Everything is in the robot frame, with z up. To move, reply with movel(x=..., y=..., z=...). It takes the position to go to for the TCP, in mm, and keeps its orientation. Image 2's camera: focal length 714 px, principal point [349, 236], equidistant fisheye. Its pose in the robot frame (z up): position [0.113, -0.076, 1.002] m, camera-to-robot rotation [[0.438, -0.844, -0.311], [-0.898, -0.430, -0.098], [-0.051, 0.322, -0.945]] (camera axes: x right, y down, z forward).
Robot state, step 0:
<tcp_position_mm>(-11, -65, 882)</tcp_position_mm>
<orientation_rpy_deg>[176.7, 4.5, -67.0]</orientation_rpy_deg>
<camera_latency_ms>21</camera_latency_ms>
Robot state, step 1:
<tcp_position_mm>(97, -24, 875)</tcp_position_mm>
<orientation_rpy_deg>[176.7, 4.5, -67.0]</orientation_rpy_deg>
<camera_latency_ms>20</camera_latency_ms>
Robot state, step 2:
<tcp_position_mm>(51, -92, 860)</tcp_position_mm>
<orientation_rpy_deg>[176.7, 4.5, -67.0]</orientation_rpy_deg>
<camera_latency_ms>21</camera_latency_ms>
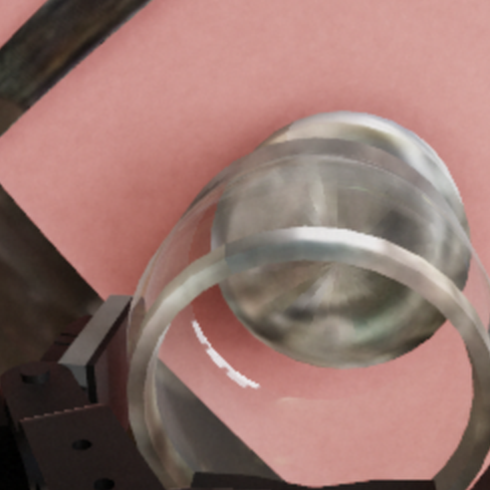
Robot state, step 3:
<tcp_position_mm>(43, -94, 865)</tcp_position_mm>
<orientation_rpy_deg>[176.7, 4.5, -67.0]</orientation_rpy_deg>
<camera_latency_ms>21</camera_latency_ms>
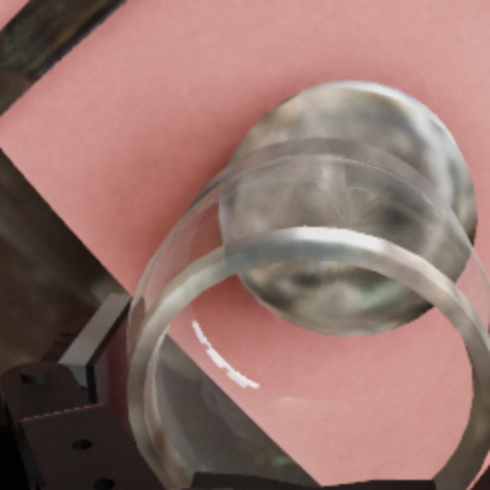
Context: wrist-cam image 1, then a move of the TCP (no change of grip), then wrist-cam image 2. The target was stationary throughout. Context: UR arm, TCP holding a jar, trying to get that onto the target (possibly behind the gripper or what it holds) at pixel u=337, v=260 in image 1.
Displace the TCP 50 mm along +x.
movel(x=93, y=-94, z=865)
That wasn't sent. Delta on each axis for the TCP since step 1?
(-54, -70, -10)
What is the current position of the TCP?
(43, -94, 865)
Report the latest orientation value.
[176.7, 4.5, -67.0]
